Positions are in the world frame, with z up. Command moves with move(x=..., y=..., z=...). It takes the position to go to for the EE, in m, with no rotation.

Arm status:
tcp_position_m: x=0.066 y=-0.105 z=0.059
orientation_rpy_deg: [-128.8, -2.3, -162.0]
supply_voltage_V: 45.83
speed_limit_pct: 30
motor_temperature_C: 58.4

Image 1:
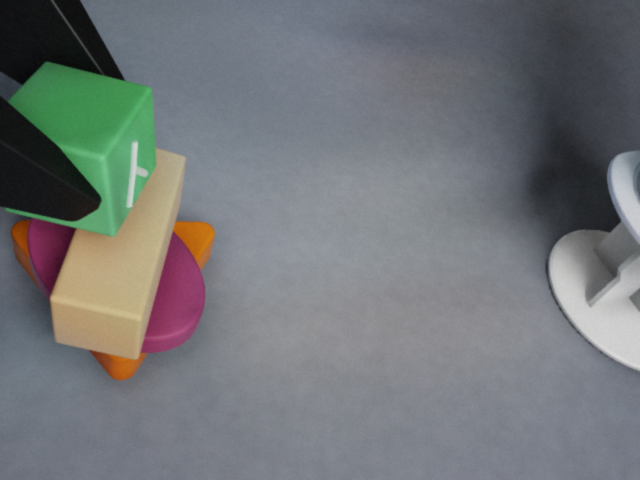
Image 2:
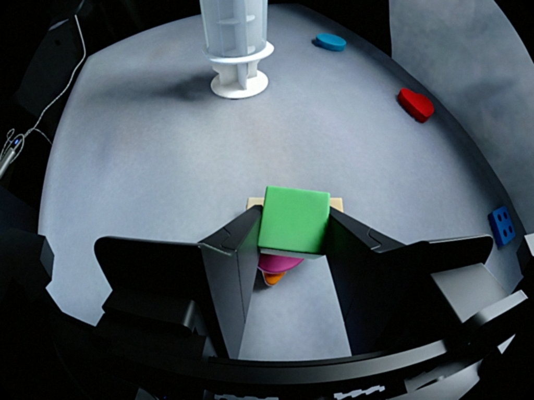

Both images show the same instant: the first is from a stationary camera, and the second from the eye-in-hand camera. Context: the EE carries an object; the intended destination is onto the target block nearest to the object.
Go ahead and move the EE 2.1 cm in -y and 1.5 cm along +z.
move(x=0.066, y=-0.126, z=0.074)
